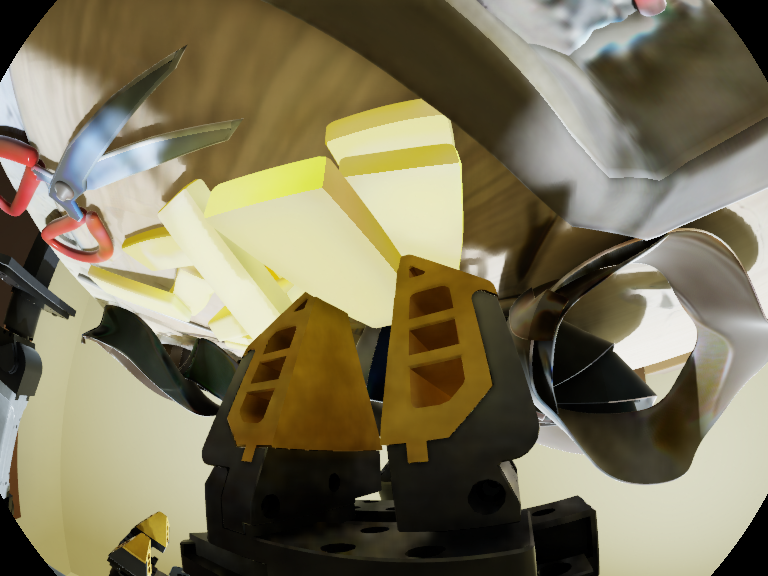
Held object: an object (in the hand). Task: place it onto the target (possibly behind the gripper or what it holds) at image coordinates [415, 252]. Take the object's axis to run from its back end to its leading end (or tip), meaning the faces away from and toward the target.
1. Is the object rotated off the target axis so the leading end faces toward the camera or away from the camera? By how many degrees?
Toward, 2 degrees
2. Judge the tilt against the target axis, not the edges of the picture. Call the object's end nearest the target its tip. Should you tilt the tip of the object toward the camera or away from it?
away
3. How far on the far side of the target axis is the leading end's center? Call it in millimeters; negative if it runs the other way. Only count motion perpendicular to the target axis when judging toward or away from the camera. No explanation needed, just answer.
-6.2
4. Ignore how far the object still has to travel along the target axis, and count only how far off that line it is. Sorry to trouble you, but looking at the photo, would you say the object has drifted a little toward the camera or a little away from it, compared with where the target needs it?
toward
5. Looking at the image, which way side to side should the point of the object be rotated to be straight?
Right
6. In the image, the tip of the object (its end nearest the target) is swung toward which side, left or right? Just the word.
left
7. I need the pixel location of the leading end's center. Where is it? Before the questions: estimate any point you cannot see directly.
(354, 258)
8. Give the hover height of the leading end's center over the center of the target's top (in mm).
7.3 mm
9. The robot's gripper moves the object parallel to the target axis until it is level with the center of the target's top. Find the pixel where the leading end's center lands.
(356, 239)
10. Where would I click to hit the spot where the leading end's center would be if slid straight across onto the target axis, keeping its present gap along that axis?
(415, 270)
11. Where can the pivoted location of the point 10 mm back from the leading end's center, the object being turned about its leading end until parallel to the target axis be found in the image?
(351, 286)
